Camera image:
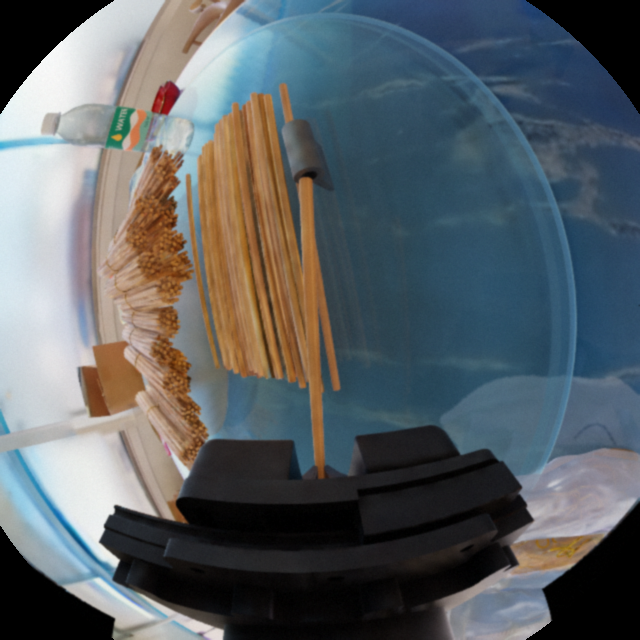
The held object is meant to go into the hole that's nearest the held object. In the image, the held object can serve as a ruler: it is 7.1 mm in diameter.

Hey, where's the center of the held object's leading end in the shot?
(305, 179)

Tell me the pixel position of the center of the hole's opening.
(309, 176)

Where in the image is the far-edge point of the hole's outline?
(310, 180)

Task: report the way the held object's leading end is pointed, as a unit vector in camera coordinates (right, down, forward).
[-0.05, -1.00, -0.08]

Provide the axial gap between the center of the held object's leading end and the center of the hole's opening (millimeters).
3.4 mm

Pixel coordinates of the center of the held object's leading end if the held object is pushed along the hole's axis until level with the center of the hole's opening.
(304, 174)

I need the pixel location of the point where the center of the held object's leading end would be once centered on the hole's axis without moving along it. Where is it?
(310, 180)

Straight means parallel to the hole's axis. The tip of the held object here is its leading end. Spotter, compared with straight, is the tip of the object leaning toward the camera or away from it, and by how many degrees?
Toward the camera, 5°

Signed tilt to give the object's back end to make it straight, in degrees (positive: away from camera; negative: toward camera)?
-5°

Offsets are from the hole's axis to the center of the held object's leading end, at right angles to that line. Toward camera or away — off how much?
2.7 mm toward the camera.

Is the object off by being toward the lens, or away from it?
Toward the lens, 2.7 mm.

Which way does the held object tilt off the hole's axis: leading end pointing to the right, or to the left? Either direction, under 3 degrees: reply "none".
Right

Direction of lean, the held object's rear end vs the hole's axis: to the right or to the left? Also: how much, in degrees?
Left, 11 degrees

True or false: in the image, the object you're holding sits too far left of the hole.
True

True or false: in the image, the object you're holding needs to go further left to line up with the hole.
False
